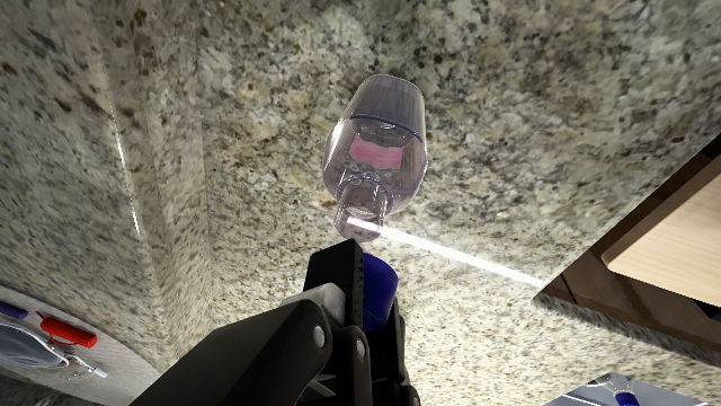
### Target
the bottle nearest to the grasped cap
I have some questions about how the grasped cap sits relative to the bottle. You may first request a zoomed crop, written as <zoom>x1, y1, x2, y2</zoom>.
<zoom>280, 150, 440, 310</zoom>
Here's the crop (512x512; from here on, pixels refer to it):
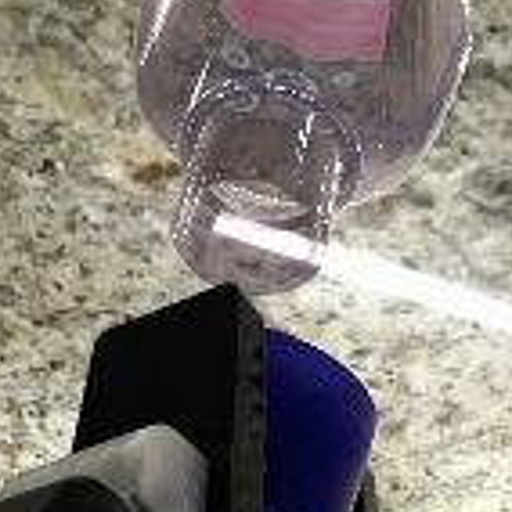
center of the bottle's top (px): [248, 235]
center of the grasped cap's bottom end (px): [270, 391]
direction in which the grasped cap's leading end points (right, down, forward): [0.31, -0.67, 0.68]
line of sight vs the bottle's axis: 41°
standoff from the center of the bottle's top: 2.54 cm
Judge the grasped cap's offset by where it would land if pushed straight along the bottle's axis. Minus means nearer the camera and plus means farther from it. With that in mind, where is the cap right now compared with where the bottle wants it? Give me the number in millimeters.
+4.4 mm
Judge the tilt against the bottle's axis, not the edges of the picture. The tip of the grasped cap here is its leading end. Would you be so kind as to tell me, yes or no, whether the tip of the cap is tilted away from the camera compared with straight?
No
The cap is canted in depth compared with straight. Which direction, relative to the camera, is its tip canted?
Toward the camera
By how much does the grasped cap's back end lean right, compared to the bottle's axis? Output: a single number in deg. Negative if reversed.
-8
